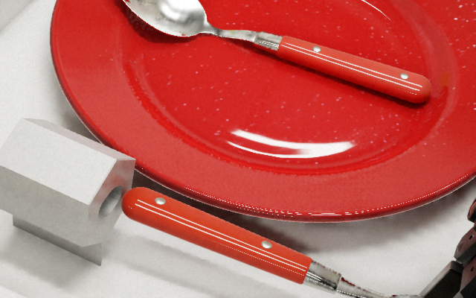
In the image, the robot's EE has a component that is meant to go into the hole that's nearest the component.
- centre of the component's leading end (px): (122, 197)
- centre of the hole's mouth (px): (110, 202)
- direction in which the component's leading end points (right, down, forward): [-0.93, -0.36, 0.12]
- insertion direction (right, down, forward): [-0.90, -0.38, 0.23]
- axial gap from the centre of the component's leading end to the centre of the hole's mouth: 0 mm
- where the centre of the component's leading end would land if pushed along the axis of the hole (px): (122, 196)
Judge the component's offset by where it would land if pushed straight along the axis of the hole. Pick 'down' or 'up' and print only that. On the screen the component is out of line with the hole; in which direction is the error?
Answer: up
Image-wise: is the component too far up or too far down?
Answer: Too far up
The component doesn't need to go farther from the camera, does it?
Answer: No, it doesn't.
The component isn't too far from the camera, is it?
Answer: Yes, it is.
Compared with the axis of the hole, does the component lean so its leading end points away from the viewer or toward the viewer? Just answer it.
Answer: toward
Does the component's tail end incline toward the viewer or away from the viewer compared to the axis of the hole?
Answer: away
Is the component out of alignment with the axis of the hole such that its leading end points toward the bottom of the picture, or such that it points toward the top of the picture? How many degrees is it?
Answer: 2° down
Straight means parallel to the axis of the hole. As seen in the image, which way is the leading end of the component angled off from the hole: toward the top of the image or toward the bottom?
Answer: bottom
